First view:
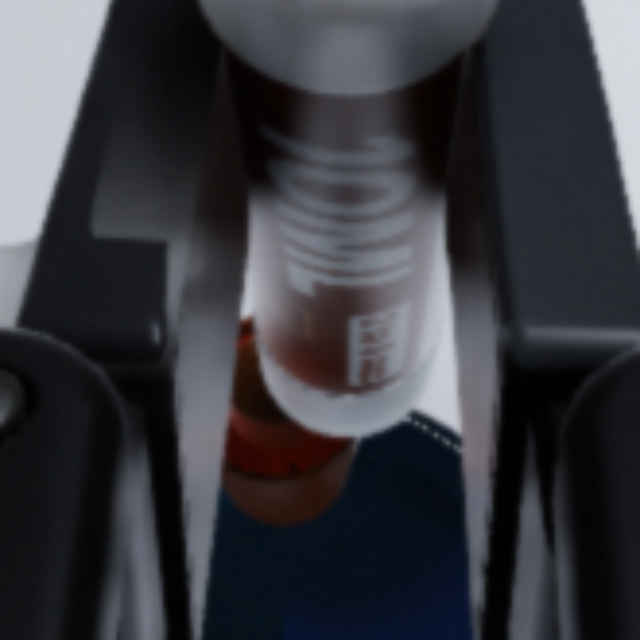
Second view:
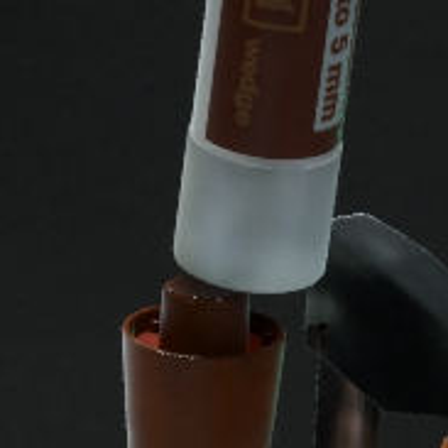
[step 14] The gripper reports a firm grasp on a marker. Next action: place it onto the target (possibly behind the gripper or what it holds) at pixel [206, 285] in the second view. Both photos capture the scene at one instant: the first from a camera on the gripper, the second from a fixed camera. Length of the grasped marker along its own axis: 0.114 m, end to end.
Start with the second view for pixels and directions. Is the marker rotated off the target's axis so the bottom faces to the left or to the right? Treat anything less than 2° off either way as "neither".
left
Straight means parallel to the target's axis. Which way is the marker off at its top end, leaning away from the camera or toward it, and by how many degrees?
Toward the camera, 6°
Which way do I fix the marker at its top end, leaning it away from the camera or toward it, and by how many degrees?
Away from the camera, 6°
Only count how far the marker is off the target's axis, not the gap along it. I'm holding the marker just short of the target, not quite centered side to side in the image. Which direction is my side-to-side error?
Rightward.
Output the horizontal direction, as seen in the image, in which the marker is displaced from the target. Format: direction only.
right
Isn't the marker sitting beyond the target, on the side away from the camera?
Yes
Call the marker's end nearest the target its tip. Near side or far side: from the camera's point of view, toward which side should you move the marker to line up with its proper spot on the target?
Near side
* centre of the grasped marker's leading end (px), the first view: (348, 351)
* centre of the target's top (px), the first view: (274, 375)
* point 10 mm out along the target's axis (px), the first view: (270, 336)
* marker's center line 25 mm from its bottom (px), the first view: (348, 273)
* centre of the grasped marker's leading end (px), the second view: (248, 260)
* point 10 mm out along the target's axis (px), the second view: (210, 203)
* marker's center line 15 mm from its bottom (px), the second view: (264, 143)
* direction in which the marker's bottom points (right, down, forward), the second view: [-0.10, 0.89, 0.45]
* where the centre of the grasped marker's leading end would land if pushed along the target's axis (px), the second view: (248, 270)
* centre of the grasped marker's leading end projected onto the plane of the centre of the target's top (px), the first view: (348, 355)
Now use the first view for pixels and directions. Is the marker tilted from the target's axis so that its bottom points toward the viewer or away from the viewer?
away
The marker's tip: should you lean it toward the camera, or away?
toward
